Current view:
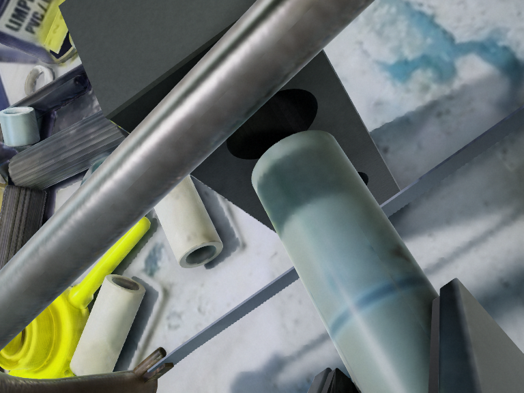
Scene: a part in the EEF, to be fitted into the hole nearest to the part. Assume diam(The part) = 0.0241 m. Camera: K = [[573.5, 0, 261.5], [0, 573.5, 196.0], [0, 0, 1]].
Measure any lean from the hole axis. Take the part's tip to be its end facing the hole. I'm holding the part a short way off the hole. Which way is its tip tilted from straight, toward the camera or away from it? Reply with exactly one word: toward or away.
away
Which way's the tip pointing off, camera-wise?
Away from the camera.
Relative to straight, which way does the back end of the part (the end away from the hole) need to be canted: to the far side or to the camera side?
Far side
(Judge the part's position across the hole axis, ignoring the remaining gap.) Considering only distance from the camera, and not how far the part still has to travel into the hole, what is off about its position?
It is too far from the camera
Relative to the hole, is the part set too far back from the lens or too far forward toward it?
Too far back from the lens, 4.9 mm.
